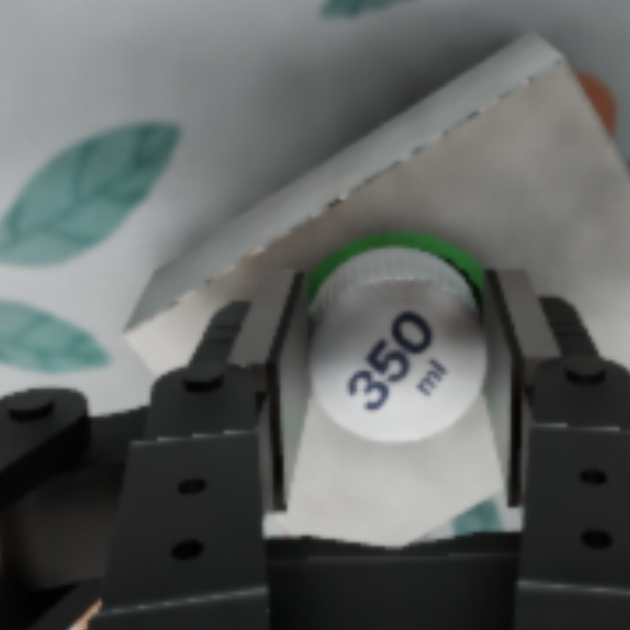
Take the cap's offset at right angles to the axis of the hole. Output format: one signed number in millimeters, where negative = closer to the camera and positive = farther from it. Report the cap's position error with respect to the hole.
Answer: -2.5
